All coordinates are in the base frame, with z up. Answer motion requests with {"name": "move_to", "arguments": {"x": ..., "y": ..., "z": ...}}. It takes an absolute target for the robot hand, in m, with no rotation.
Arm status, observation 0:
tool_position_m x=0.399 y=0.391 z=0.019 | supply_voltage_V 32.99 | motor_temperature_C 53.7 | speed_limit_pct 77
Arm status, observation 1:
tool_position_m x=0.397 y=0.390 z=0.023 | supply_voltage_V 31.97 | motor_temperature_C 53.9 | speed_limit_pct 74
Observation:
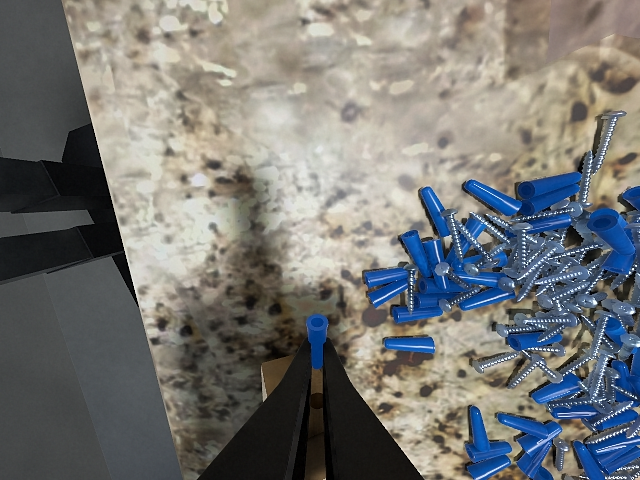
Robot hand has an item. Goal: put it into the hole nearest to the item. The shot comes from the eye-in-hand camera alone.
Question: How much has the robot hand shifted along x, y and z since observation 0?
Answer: x=-0.002 y=-0.001 z=0.004
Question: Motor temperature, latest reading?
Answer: 53.9 C
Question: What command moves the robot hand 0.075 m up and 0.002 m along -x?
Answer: {"name": "move_to", "arguments": {"x": 0.395, "y": 0.390, "z": 0.098}}
